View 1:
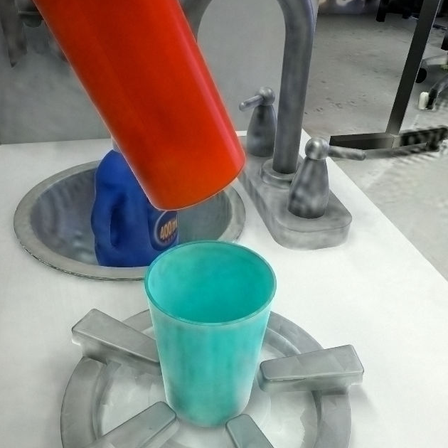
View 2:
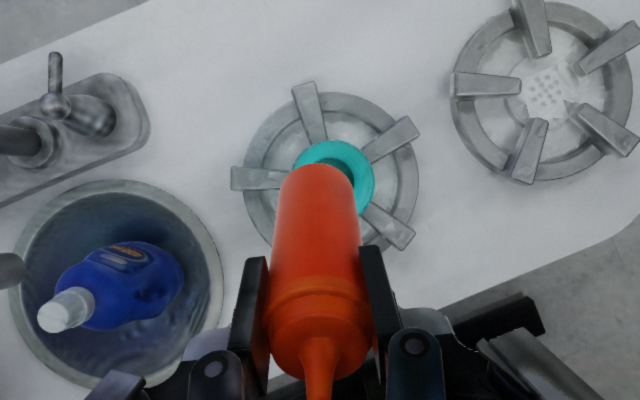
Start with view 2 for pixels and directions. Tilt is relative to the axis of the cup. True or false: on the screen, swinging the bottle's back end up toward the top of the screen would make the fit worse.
False
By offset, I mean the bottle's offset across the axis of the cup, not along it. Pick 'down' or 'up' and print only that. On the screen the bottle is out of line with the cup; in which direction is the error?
down
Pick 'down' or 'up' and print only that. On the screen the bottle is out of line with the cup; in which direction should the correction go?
up
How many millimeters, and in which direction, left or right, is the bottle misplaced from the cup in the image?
8.8 mm, left
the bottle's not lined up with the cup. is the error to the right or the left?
to the left
